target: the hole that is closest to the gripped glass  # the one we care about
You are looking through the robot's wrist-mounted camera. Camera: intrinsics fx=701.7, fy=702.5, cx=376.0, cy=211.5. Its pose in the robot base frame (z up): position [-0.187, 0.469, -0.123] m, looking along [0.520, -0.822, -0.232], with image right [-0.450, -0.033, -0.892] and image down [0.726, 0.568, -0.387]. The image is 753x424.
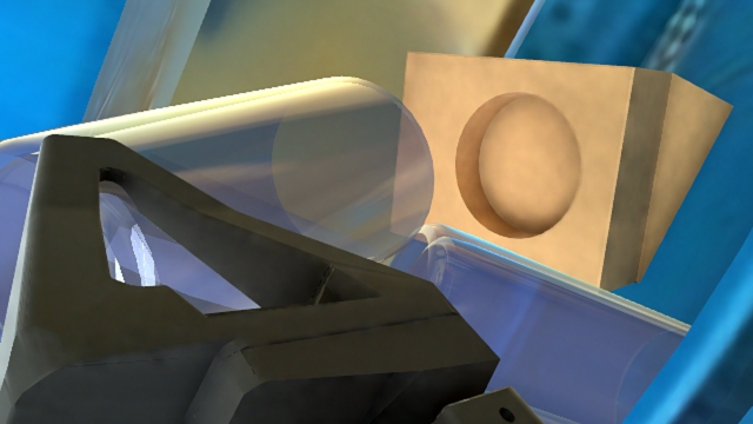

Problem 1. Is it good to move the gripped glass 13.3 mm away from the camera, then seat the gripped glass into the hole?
Not yet. Tilt the gripped glass's tail end 9 degrees up in the image and 16 degrees away from the camera, pivoting on its leading end. Then make that move, and slide it straight in.

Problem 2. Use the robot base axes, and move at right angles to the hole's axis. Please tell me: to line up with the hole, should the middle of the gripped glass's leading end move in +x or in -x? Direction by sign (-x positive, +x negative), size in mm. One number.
-10.4

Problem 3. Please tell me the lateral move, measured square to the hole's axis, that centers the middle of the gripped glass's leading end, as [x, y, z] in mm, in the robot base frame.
[10.4, -6.3, 5.5]

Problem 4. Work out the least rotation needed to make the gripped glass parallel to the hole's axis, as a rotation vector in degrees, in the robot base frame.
[18, 3, -3]

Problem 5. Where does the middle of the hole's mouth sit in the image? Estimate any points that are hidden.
[513, 166]

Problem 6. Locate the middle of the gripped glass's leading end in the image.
[347, 172]

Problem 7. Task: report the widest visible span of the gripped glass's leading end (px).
190 px

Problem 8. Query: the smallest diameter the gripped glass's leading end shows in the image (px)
162 px

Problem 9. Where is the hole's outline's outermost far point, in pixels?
[455, 169]

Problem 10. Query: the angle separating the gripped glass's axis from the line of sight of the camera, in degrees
31 degrees

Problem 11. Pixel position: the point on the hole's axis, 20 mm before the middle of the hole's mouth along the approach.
[491, 167]

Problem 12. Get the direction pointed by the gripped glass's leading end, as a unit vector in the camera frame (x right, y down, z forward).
[0.45, -0.24, 0.86]

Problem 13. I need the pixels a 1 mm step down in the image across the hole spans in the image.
2.0

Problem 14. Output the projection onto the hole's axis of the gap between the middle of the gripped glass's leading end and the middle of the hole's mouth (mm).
130.0 mm

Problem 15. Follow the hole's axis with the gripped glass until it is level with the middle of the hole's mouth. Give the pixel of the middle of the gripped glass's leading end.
[536, 161]

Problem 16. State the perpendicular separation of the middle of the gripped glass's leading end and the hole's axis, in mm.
13.4 mm
